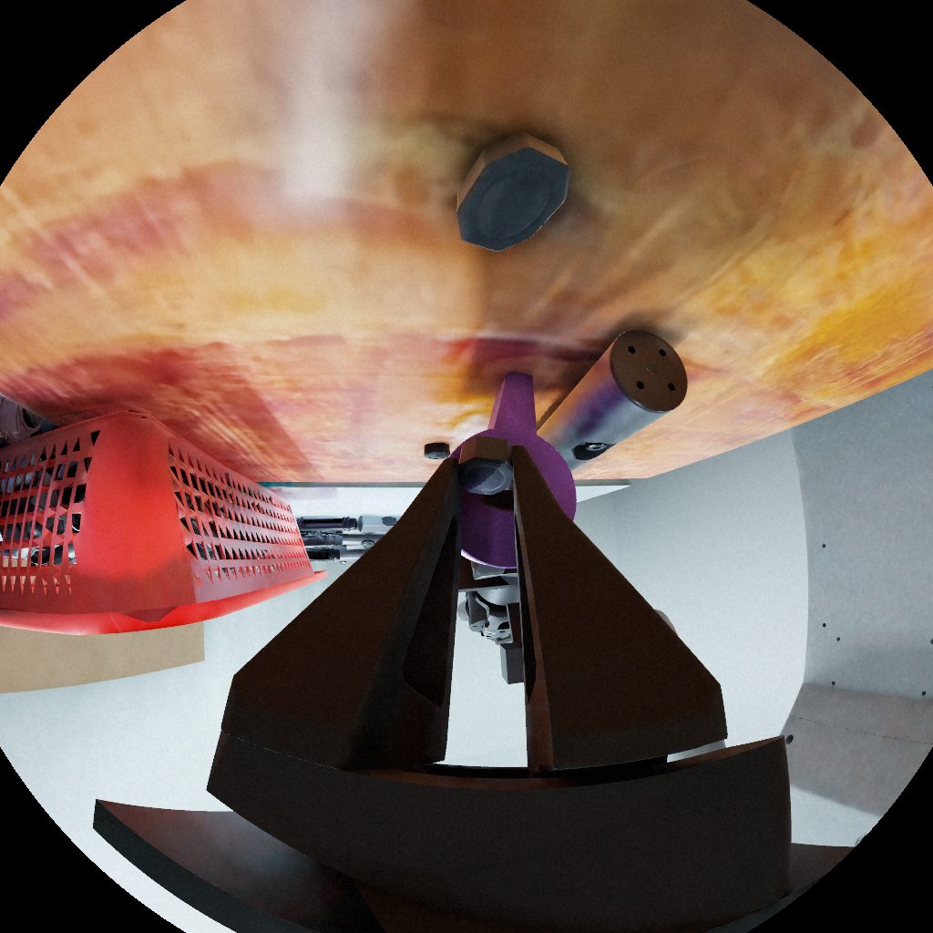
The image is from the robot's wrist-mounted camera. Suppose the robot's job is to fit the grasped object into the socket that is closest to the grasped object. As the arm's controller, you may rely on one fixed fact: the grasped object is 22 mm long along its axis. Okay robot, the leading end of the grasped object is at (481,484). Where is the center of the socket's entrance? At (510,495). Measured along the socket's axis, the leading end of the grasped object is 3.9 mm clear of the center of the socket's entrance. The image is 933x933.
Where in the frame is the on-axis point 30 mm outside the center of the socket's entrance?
(537,476)
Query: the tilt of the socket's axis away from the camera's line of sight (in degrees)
15°
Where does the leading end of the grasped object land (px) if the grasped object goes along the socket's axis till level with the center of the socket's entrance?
(479,486)
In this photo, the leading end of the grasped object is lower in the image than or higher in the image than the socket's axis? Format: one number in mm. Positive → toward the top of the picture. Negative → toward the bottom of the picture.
2.8
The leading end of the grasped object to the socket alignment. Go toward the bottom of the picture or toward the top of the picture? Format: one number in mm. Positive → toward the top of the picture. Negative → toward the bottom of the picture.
-2.8
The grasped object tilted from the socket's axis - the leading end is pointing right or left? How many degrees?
right, 1°
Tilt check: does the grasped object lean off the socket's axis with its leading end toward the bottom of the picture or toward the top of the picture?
down
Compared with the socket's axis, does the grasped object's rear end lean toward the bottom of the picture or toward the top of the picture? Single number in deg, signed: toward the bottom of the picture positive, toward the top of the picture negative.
-12
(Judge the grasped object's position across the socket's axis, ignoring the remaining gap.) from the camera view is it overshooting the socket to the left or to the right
to the left
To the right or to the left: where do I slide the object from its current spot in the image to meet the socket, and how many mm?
To the right, 9.4 mm
